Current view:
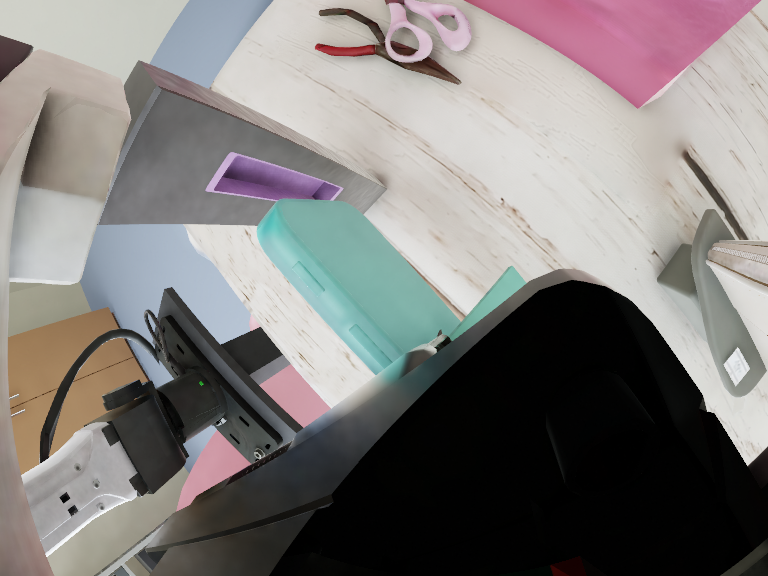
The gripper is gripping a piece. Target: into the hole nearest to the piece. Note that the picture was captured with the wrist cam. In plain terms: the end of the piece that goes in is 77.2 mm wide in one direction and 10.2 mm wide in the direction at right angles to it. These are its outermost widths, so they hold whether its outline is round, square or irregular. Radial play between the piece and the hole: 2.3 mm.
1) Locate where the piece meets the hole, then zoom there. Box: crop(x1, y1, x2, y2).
crop(60, 10, 470, 420)
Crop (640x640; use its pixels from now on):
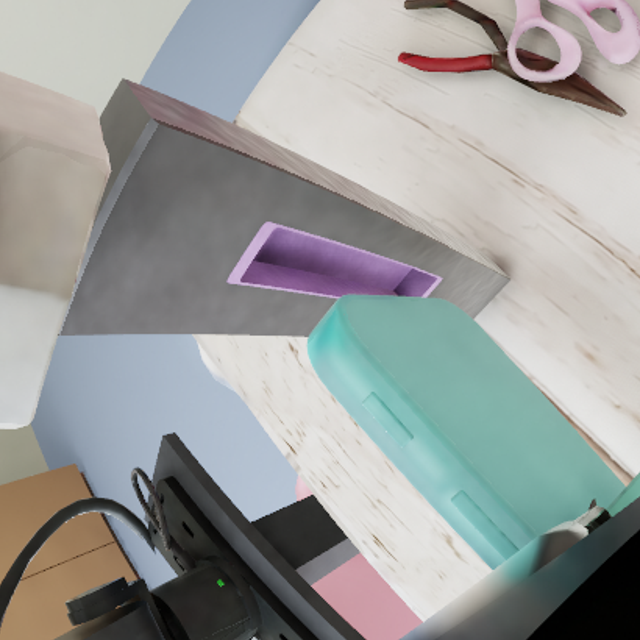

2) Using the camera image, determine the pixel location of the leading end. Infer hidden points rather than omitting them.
(390, 310)

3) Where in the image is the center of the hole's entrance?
(360, 277)

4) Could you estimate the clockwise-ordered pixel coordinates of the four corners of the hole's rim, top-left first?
(276, 225), (438, 277), (410, 309), (238, 281)

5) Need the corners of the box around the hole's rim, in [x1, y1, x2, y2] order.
[238, 225, 438, 309]

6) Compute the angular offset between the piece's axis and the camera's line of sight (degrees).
73

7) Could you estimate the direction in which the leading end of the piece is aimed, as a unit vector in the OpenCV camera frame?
[-0.68, -0.74, -0.03]

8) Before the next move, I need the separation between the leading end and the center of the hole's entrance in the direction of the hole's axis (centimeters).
1.95

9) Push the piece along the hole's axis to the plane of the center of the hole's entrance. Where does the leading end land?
(343, 258)

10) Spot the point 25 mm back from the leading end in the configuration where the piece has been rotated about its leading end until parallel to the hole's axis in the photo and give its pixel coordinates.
(460, 385)

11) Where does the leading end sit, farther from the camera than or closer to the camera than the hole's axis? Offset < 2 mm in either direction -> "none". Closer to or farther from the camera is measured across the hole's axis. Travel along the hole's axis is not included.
Closer

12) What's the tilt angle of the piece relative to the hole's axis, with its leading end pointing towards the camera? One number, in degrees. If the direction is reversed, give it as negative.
+7

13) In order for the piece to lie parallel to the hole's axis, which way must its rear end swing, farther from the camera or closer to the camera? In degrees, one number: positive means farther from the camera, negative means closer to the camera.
-7
